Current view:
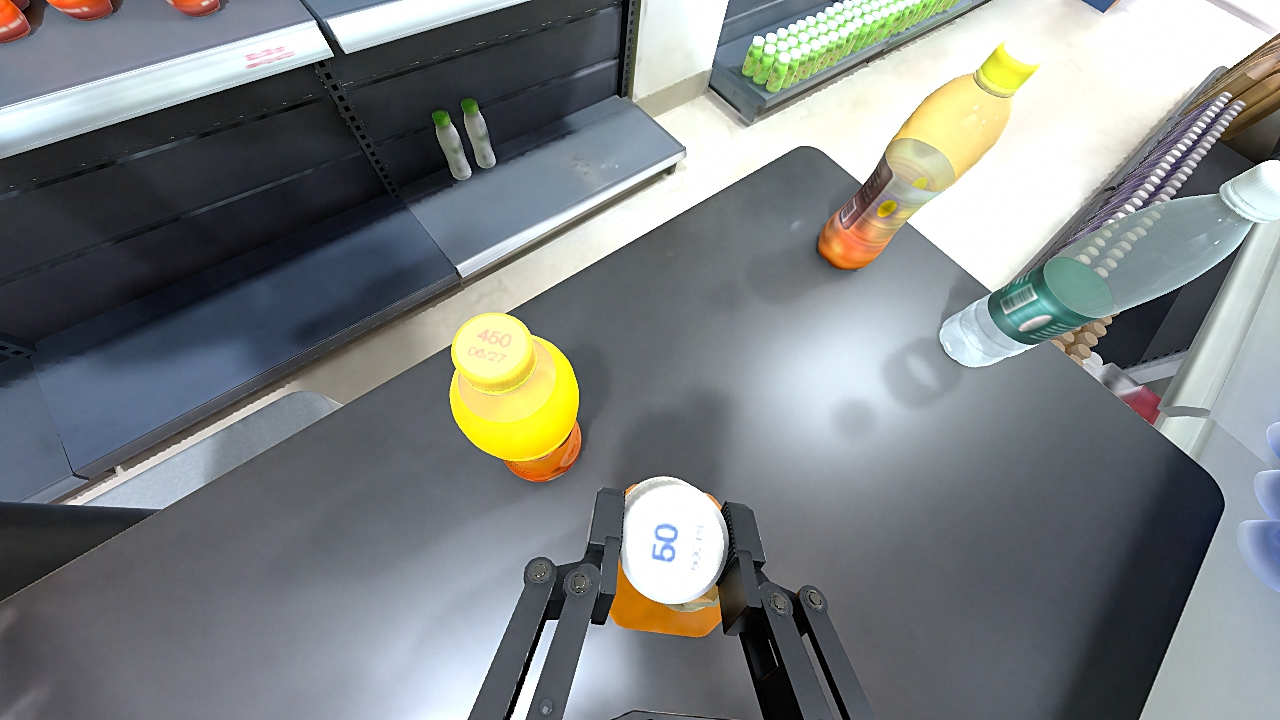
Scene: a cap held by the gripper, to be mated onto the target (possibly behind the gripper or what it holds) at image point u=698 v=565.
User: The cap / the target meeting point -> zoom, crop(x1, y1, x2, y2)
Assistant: crop(570, 450, 820, 700)
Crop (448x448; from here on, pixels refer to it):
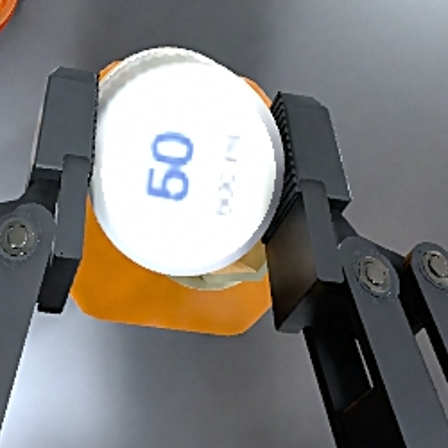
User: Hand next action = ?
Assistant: Tilt the cap's back end 12.9 degrees up in the image, pivoting on its leading end. Shift the cap 13.4 mm right and 12.0 mm down in the image. Then push it straight on.
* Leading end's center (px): x=167, y=138
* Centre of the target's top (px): x=229, y=206
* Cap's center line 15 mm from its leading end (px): x=182, y=159
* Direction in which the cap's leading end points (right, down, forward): [-0.11, 0.18, 0.98]
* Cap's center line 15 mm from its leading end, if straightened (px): x=182, y=137
